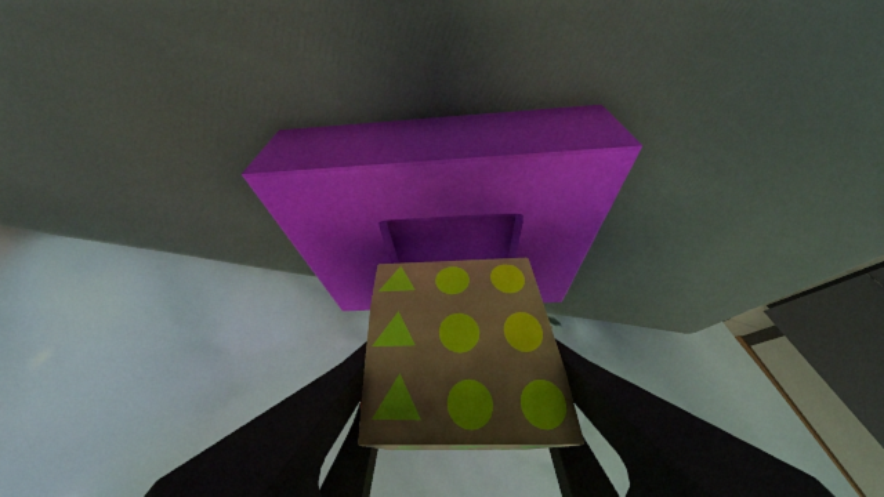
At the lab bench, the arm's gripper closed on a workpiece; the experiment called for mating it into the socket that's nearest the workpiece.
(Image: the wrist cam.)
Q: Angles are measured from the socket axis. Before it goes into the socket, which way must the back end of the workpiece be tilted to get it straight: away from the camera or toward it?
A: The back end must be tilted 3° toward the camera.
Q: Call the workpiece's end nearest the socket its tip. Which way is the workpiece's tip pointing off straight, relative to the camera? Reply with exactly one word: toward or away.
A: toward
